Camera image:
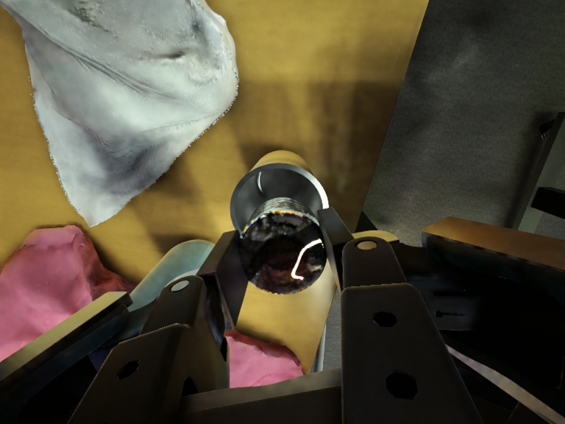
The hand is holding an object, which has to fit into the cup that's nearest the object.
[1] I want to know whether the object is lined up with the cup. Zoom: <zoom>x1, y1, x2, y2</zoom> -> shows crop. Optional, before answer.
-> <zoom>190, 140, 370, 320</zoom>
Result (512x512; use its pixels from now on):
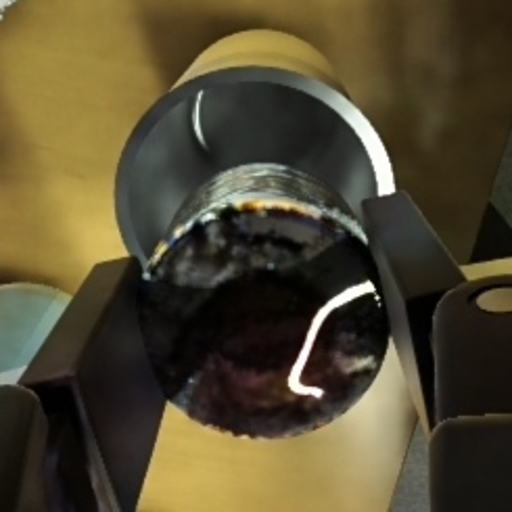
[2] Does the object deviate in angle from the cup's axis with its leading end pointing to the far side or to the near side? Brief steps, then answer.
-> If it were straight, the object would be seen about 26° from end-on
It's seen about 19° from end-on
Its tail end leans 26 - 19 = 7° to the near side, so its leading end points to the far side
So: Far side
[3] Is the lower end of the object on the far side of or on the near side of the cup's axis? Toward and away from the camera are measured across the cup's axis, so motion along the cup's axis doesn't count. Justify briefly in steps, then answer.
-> Leading end at [264, 262], cup at [253, 205]
Gap along the axis ≈ 16.9 mm
Pushed straight in, it lands at [265, 226]
Its miss has a component of 20.8 px to the far side
Scale that way ≈ 4.47 px/mm
Offset = 20.8 / 4.47 = 4.7 mm
So: Far side
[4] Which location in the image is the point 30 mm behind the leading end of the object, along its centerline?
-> [264, 331]
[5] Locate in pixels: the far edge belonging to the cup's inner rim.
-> [248, 315]
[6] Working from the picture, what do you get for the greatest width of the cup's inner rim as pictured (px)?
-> 250 px
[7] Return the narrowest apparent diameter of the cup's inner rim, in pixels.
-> 231 px
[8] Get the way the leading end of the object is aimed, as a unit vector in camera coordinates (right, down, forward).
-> [0.00, -0.25, 0.97]
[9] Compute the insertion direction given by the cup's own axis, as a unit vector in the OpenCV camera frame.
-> [0.02, -0.36, 0.93]
